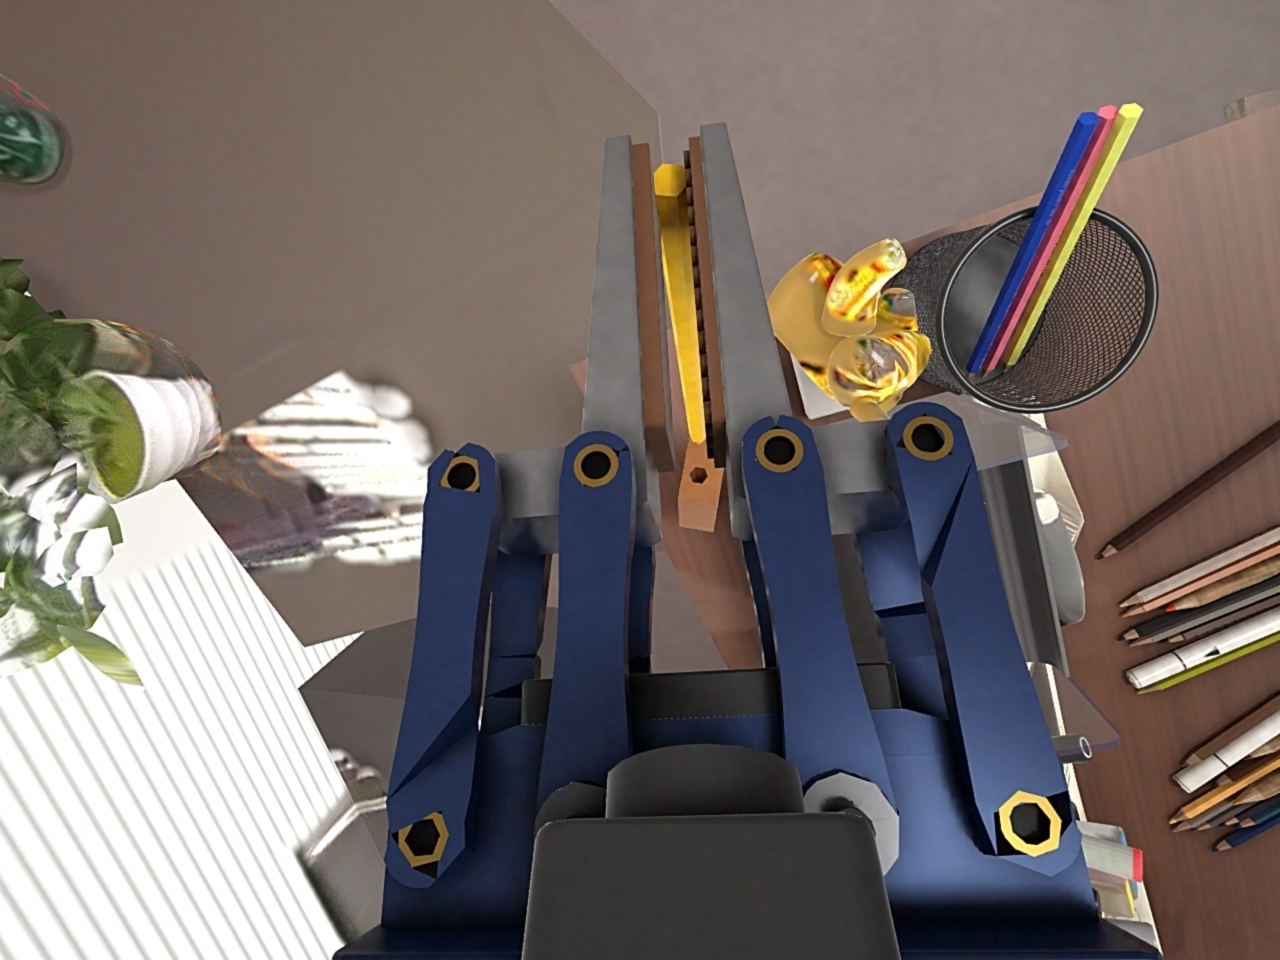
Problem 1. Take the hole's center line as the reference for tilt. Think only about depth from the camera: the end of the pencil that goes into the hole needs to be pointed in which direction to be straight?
Toward the camera
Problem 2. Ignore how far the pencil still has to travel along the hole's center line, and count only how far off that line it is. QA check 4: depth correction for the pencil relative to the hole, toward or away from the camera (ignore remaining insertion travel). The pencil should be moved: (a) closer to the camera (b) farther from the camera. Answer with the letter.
b
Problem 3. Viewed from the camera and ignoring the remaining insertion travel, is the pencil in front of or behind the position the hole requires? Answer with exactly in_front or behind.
in_front
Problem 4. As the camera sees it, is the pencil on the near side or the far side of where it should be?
the near side
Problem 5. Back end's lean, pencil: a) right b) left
b
